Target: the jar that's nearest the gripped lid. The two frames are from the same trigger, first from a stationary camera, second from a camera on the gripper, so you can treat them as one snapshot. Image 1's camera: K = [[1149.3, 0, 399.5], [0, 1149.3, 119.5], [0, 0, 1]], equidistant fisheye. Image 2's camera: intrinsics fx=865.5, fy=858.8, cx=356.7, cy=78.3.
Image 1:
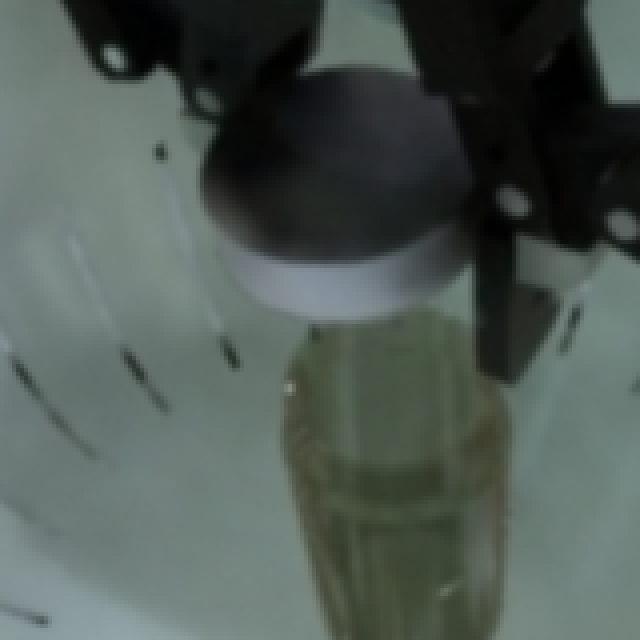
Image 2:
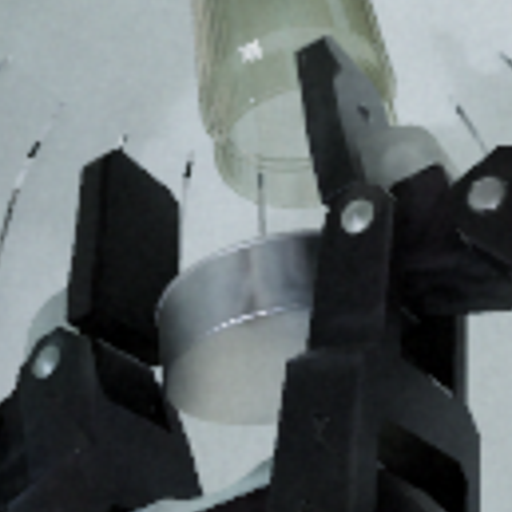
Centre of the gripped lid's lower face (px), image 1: [351, 216]
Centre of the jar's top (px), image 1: [391, 382]
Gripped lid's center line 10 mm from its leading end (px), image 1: [342, 172]
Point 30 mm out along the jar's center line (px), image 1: [381, 266]
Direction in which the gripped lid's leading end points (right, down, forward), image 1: [0.10, 0.74, 0.67]
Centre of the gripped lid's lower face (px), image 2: [286, 299]
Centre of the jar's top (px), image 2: [309, 150]
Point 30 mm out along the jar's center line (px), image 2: [332, 271]
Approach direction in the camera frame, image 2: [-0.18, -0.68, 0.71]
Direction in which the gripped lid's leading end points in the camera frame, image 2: [-0.20, -0.72, 0.66]
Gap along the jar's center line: 33.9 mm
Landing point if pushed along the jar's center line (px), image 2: [265, 157]
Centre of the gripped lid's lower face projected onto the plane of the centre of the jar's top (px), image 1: [366, 349]
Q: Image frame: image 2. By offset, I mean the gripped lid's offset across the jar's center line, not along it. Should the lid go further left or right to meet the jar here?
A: right
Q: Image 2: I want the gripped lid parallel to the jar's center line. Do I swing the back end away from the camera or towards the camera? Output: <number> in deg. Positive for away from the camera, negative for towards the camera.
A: -4
